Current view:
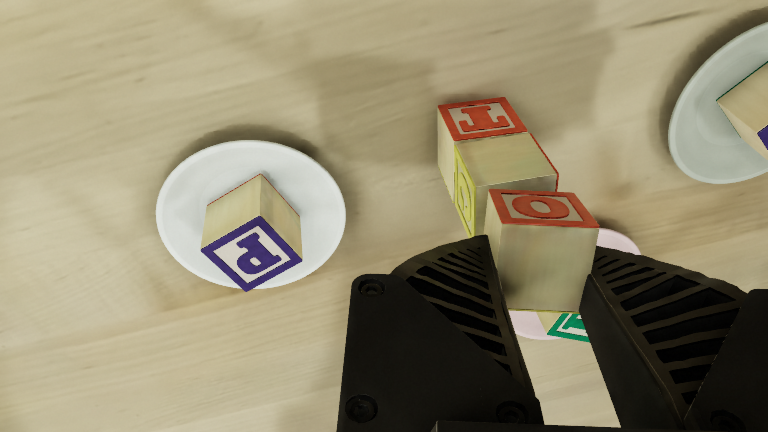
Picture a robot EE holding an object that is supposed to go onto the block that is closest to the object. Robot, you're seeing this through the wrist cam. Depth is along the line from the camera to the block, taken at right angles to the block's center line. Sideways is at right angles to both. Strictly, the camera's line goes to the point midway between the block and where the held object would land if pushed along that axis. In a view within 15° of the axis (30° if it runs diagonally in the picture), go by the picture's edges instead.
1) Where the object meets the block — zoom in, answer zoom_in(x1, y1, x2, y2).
zoom_in(440, 110, 670, 340)
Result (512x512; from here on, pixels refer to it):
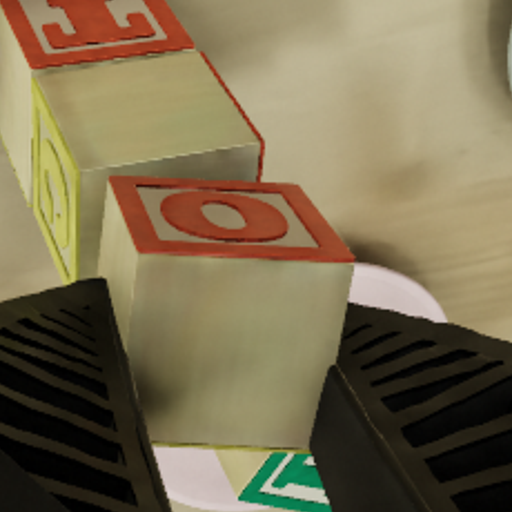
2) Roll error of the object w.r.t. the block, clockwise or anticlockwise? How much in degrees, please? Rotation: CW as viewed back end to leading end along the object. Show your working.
Across its leading end, its midline runs from [97, 264] to [282, 273]
Matched to the block, that would run from [97, 277] to [283, 261]
So it's rolled about 8° clockwise
Final answer: Clockwise, 8°
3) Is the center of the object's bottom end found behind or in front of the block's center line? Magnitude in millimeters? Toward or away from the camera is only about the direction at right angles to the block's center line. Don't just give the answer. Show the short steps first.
Leading end at [190, 269], block at [167, 230]
Gap along the axis ≈ 8.1 mm
Pushed straight on, it lands at [173, 237]
Its miss has a component of 9.3 px away from the viewer
Scale that way ≈ 4.59 px/mm
Offset = 9.3 / 4.59 = 2.0 mm
Final answer: Behind, 2.0 mm
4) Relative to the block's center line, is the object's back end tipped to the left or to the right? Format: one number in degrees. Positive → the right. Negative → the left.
-1
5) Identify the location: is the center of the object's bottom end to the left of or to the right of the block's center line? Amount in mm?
Right, 0.2 mm
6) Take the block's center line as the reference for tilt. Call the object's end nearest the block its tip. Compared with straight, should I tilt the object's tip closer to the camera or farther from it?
Closer to the camera.
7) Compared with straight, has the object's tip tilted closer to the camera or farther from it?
Farther from the camera.
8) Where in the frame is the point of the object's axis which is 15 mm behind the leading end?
[210, 310]
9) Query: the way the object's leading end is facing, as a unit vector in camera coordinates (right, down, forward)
[0.03, -0.38, 0.92]
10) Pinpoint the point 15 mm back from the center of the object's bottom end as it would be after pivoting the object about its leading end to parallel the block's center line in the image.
[224, 332]
